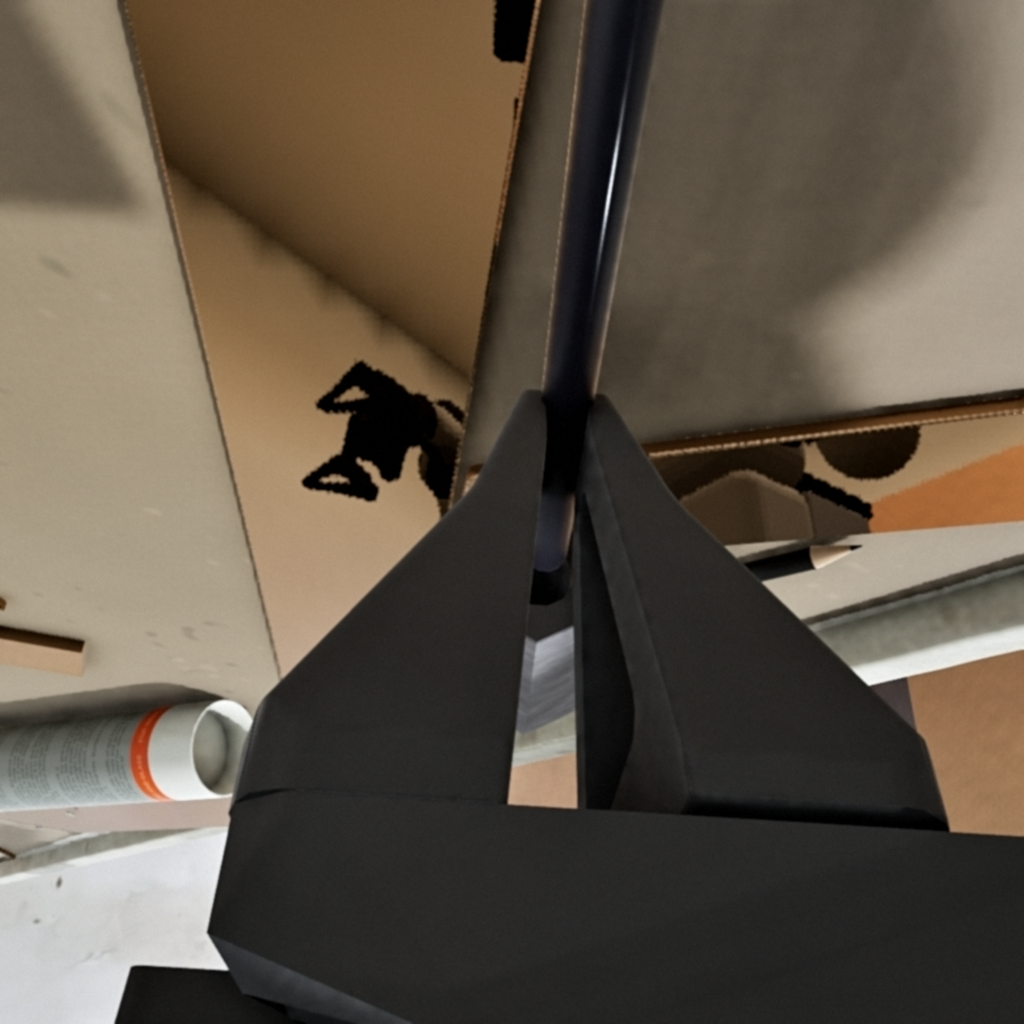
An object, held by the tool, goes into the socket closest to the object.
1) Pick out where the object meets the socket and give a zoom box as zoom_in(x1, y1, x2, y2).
zoom_in(410, 430, 640, 660)
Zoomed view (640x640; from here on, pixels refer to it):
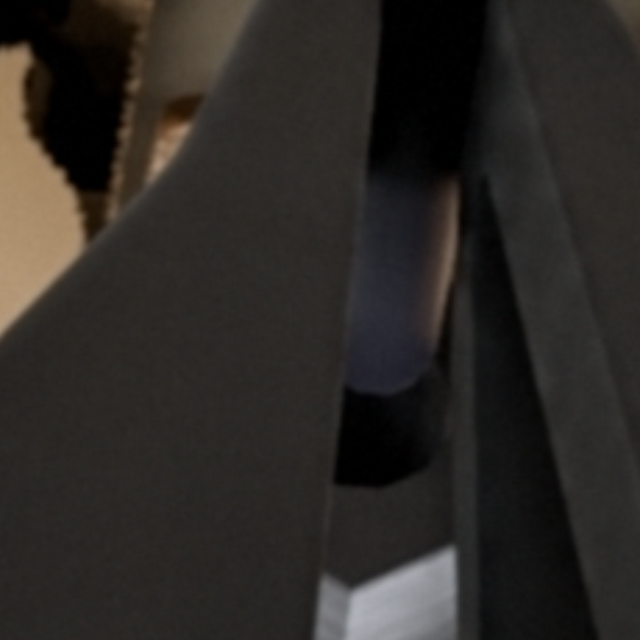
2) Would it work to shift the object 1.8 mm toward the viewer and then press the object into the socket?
Not yet. Swing the object's tail end 8.0° toward the viewer, pivoting on its leading end. Then make that move, and push it straight in.
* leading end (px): [374, 355]
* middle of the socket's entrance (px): [363, 406]
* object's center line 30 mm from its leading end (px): [419, 38]
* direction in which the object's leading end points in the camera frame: [-0.05, 0.60, 0.80]
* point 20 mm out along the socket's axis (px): [382, 256]
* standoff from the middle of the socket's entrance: 3.7 mm
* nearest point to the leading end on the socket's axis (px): [366, 381]
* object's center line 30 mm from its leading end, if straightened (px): [407, 101]
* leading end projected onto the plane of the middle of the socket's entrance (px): [371, 380]
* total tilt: 8.0°
